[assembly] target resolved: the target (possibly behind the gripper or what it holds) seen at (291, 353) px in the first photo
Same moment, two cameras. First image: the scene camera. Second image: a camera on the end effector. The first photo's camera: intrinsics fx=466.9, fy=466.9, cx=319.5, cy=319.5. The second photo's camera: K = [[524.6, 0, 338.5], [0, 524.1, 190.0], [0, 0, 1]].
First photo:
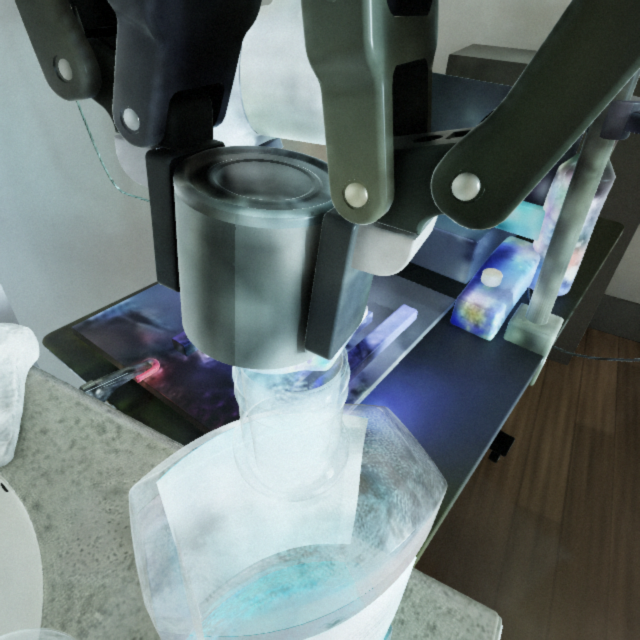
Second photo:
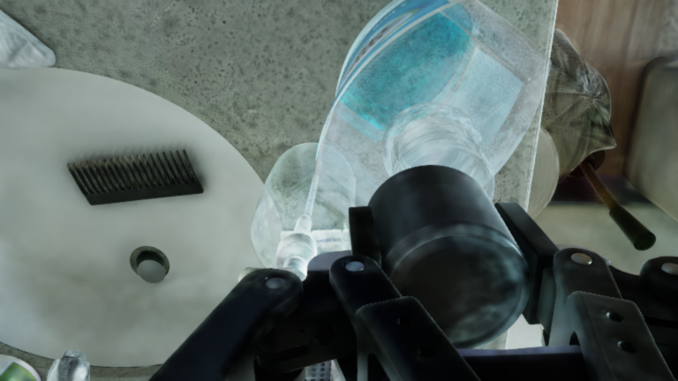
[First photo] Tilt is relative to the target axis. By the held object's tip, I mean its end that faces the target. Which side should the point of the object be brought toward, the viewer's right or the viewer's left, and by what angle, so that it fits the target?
The viewer's right, 4°
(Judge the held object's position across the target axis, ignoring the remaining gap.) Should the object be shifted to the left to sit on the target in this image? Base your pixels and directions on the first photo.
No
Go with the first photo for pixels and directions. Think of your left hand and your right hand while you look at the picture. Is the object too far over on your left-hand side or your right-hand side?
It's too far over on the left-hand side.
